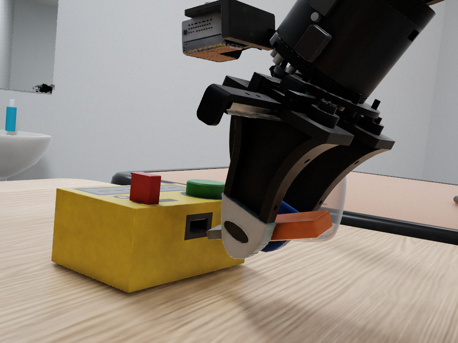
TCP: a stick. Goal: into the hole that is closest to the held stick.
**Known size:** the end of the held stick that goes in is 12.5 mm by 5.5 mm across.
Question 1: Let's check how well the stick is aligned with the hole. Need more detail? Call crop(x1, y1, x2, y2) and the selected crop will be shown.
crop(150, 160, 250, 260)
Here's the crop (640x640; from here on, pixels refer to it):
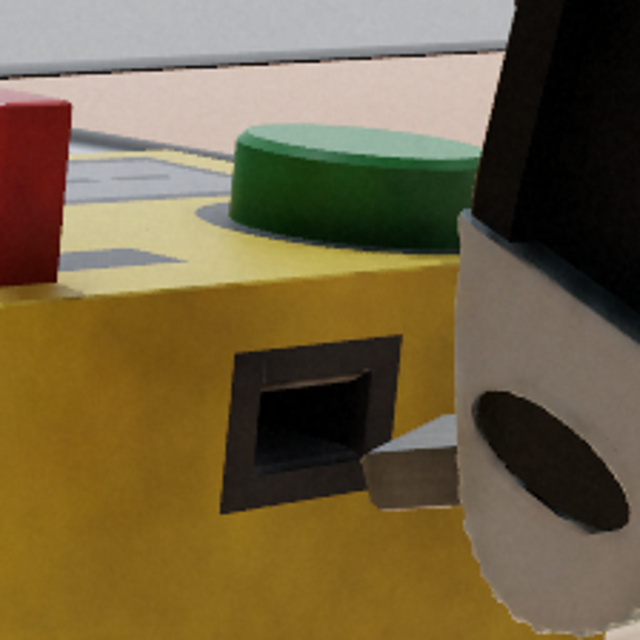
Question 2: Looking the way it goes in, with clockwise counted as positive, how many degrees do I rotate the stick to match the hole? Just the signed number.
+11
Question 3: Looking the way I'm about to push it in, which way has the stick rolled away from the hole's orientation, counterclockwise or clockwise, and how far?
Counterclockwise, 11°.
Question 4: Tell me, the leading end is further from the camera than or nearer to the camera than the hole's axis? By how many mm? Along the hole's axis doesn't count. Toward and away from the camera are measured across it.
0 mm
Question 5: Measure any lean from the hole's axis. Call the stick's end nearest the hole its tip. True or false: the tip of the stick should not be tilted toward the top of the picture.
False
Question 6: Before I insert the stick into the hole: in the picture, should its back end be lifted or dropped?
Dropped
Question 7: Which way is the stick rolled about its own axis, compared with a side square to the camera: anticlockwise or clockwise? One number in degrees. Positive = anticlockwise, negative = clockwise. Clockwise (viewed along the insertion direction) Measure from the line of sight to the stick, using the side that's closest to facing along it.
14
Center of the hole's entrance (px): [313, 422]
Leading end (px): [400, 463]
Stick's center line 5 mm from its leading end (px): [443, 460]
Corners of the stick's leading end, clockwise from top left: [353, 454], [432, 415], [445, 472], [366, 513]
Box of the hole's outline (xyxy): [257, 375, 367, 470]
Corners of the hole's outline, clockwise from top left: [264, 388], [367, 375], [359, 454], [257, 470]
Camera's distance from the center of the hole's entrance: 31.0 cm
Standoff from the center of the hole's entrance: 11 mm
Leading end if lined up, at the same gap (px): [405, 446]
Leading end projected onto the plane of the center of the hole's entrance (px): [307, 439]
